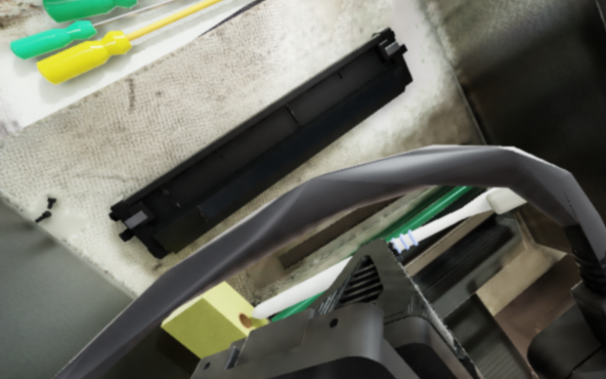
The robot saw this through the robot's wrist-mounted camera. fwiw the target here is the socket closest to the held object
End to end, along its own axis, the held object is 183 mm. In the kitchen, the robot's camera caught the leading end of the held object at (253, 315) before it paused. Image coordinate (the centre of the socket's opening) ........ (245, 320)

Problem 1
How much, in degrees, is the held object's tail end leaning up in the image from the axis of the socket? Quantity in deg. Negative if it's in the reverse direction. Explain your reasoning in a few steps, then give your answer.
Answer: Leading end at (253, 315)
50 mm back along its center line: (313, 286)
If it were straight, that would be at (310, 280)
The difference has a component of 6.5 px down in the image
At about 1.7 px/mm, that's 6.5 / 1.7 = 3.8 mm
Its tail end leans asin(3.8 / 50) = 4° that way, so its leading end points up in the image
Final answer: -4
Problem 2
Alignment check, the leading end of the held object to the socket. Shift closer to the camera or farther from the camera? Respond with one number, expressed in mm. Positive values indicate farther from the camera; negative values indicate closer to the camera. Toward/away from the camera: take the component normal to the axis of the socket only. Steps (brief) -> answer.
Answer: Leading end at (253, 315), socket at (245, 320)
Gap along the axis ≈ 6.9 mm
Pushed straight in, it lands at (246, 319)
Its miss has a component of 1.8 px farther from the camera
Scale that way ≈ 1.13 px/mm
Offset = 1.8 / 1.13 = 1.6 mm
Final answer: -1.6
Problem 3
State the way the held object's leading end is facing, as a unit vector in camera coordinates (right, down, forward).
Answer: [-0.80, 0.49, 0.34]
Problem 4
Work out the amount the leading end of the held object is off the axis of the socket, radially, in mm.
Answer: 1.6 mm
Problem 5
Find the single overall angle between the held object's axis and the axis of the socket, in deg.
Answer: 4 deg
